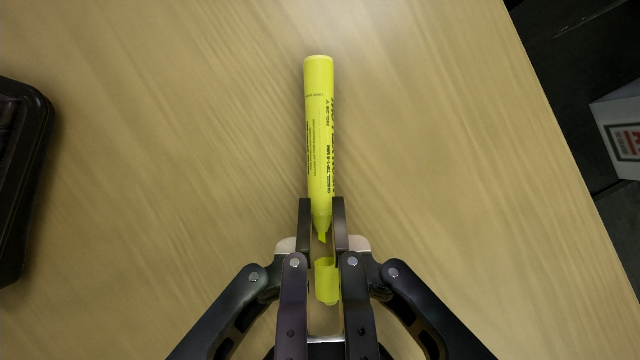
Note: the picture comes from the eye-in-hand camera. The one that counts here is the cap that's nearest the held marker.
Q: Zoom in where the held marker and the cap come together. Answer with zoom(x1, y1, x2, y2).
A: zoom(280, 200, 380, 300)
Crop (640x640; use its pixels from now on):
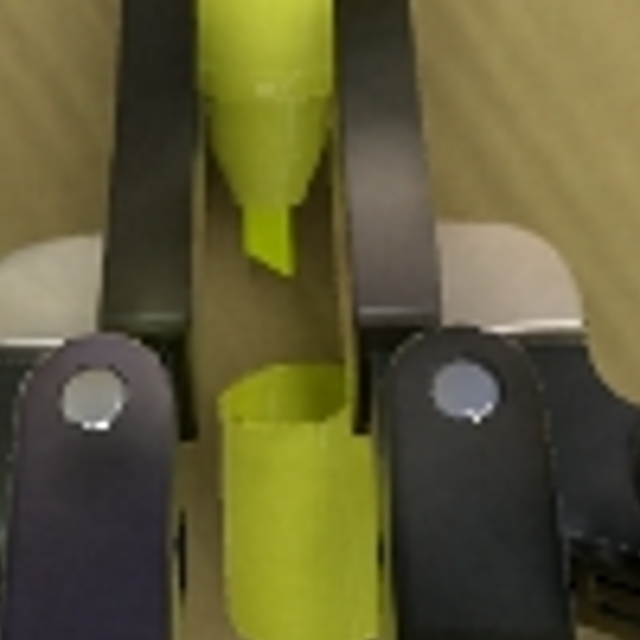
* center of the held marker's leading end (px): [279, 272]
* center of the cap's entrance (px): [292, 394]
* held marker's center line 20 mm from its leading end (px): [275, 79]
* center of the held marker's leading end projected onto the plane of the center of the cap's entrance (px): [294, 386]
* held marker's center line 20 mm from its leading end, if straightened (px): [255, 81]

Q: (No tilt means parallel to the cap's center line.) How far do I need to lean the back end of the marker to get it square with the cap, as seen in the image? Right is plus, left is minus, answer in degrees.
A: -6°

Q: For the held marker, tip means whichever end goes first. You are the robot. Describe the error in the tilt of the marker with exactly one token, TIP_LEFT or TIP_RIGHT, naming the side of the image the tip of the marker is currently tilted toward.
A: TIP_LEFT
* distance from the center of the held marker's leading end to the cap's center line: 1.7 mm
